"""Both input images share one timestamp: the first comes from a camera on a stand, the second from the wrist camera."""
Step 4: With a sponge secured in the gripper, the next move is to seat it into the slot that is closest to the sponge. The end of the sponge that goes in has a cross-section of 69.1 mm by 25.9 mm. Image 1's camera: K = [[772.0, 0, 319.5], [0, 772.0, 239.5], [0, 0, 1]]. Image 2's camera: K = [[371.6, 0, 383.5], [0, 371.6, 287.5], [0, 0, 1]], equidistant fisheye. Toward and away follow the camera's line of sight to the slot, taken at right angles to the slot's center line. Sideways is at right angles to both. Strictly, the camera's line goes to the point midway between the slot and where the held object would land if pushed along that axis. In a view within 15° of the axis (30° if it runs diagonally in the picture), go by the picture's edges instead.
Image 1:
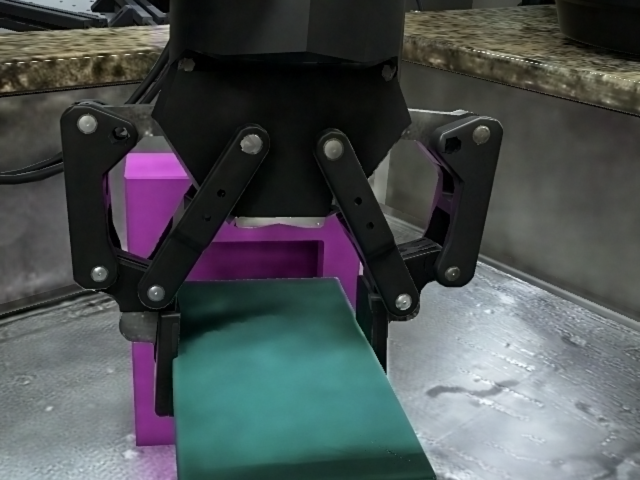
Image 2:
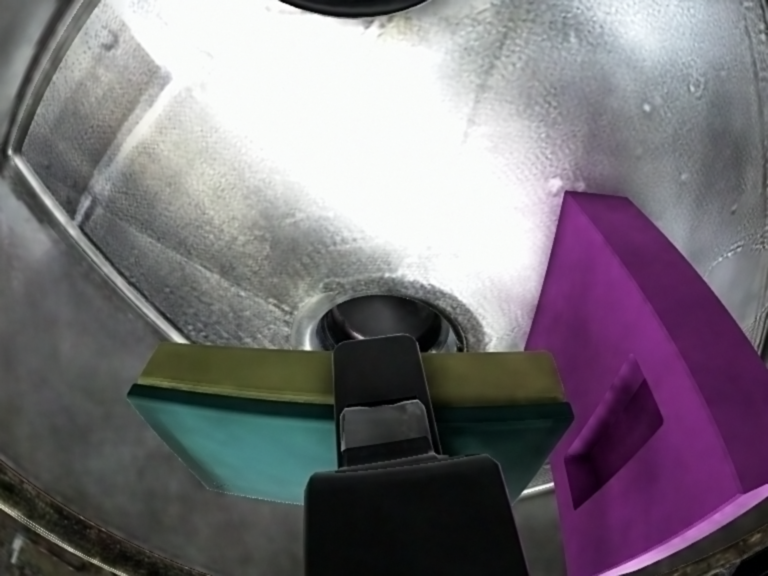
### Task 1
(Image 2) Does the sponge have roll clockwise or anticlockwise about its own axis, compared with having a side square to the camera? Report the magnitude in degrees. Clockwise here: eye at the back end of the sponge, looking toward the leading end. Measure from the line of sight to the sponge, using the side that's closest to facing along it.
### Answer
anticlockwise, 28°

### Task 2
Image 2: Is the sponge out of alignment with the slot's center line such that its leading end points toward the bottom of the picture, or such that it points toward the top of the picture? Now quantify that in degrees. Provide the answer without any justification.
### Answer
up, 1°

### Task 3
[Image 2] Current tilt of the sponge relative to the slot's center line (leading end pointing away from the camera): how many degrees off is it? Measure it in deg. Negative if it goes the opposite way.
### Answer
0

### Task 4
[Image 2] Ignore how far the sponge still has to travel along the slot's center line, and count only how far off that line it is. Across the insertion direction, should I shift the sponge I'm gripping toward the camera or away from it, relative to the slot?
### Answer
I should shift it toward the camera.
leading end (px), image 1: (255, 305)
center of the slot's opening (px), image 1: (246, 268)
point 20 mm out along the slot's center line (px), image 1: (251, 288)
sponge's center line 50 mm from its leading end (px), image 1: (271, 369)
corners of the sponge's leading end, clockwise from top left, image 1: (171, 280), (337, 274), (334, 327), (172, 335)
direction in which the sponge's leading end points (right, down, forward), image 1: [-0.19, -0.38, 0.90]
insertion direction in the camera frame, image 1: [-0.19, -0.40, 0.90]
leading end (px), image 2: (533, 441)
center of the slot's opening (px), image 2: (602, 445)
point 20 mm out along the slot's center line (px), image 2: (551, 451)
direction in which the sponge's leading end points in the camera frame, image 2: [1.00, 0.00, -0.07]
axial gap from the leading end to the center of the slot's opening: 25.3 mm
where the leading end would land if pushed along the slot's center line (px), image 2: (597, 434)
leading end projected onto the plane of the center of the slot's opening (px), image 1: (248, 278)
